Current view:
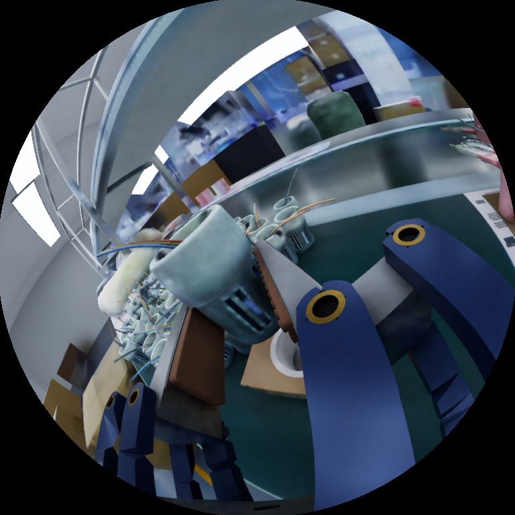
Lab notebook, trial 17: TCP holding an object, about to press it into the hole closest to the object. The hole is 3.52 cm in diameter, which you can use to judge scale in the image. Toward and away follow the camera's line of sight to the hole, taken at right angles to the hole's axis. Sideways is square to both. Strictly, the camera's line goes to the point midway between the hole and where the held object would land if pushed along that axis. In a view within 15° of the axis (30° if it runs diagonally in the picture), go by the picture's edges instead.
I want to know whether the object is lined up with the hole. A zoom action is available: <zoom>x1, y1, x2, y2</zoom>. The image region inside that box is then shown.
<zoom>110, 130, 390, 410</zoom>
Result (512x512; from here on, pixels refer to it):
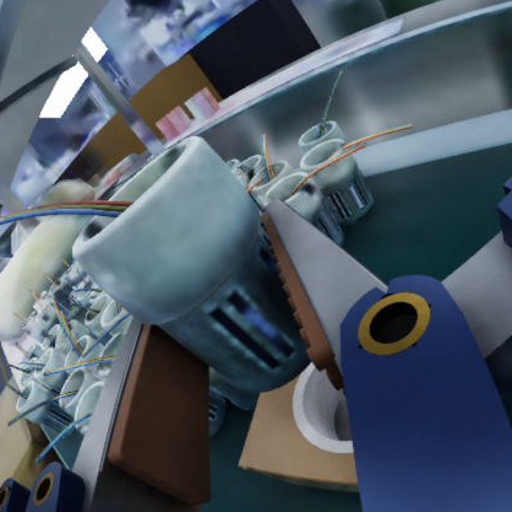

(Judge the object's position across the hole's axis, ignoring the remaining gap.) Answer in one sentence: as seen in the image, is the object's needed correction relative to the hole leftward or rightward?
Its needed correction is rightward.

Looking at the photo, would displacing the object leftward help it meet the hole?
No

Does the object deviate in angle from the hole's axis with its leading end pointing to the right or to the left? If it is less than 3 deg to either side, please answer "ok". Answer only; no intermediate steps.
ok

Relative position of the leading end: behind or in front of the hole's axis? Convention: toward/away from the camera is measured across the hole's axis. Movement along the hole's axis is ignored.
Behind
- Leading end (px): (271, 337)
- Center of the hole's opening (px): (350, 389)
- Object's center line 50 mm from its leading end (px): (138, 198)
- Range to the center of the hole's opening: 11.1 cm
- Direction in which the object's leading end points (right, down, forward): [0.53, 0.70, 0.48]
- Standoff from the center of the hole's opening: 33.9 mm
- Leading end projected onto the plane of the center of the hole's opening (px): (324, 385)
